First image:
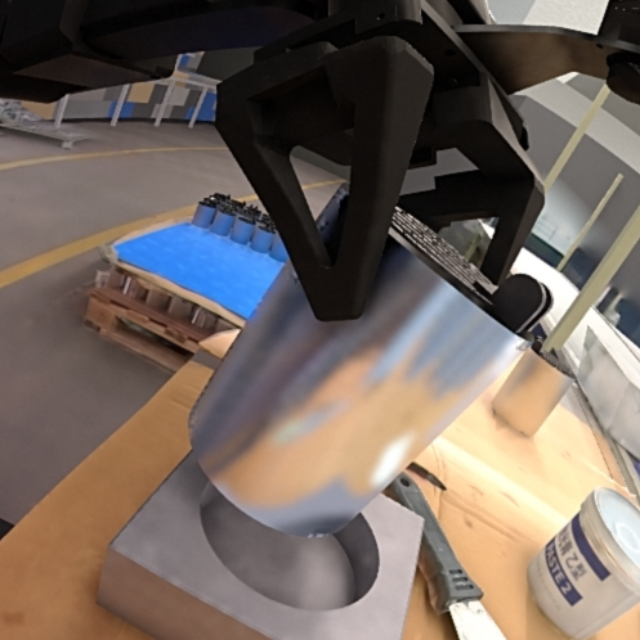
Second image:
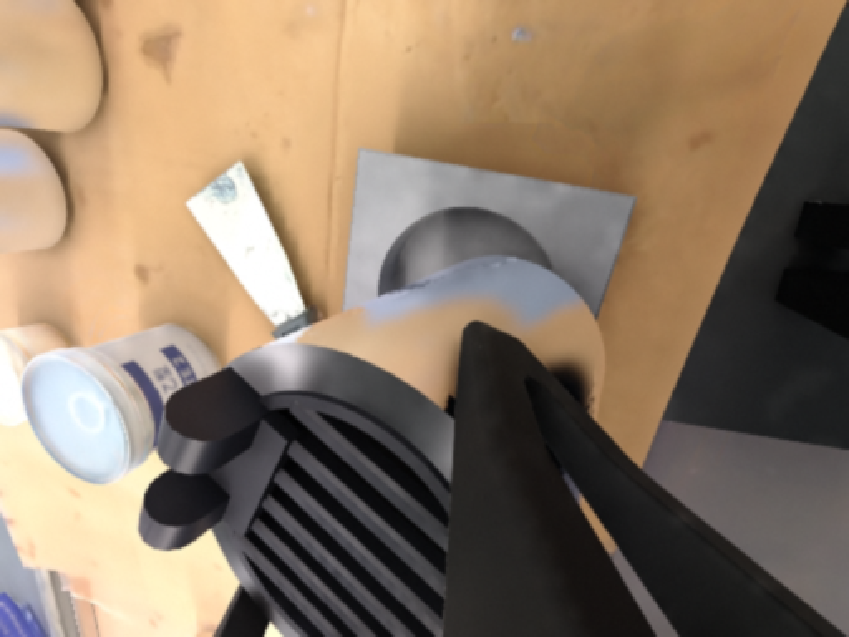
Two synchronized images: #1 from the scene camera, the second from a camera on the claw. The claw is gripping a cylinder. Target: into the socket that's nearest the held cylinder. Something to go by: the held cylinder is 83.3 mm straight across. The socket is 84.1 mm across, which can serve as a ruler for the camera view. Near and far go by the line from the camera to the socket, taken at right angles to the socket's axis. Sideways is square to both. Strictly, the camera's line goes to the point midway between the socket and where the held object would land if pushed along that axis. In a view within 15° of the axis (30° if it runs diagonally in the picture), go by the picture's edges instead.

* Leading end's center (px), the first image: (276, 456)
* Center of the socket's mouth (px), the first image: (294, 527)
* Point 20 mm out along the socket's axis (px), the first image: (313, 496)
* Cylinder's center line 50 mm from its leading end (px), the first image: (344, 372)
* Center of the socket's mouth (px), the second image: (462, 301)
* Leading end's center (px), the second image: (497, 355)
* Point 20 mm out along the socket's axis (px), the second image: (453, 313)
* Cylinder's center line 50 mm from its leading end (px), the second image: (451, 409)
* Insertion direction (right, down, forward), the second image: [0.29, -0.30, 0.91]
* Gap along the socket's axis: 18.6 mm
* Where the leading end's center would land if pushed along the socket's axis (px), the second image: (502, 340)
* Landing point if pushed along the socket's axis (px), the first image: (261, 486)

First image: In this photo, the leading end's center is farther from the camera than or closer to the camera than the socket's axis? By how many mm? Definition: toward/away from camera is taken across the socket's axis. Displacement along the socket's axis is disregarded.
Farther, 13.5 mm

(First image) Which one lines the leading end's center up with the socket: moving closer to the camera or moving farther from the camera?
Closer

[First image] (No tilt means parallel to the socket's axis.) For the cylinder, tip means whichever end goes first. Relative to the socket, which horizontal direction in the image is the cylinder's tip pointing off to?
Left
